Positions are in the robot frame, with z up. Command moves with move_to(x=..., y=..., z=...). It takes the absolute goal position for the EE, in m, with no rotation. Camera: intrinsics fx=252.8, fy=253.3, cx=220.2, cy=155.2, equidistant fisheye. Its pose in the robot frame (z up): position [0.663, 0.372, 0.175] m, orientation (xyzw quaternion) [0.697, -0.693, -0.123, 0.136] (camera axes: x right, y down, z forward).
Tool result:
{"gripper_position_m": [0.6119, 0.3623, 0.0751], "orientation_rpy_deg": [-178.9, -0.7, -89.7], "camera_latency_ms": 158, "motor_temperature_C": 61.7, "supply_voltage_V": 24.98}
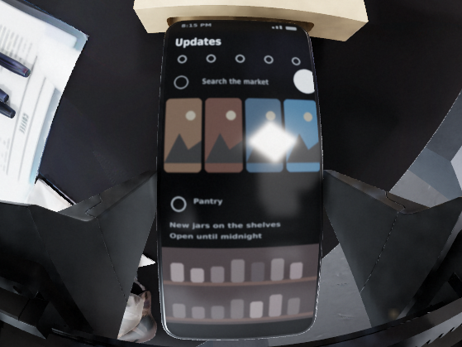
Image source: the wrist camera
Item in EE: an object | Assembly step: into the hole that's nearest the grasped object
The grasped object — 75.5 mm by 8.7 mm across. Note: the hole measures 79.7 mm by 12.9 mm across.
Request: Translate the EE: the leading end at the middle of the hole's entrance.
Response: move_to(x=0.6124, y=0.3601, z=0.0728)
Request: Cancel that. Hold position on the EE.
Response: move_to(x=0.6119, y=0.3623, z=0.0751)
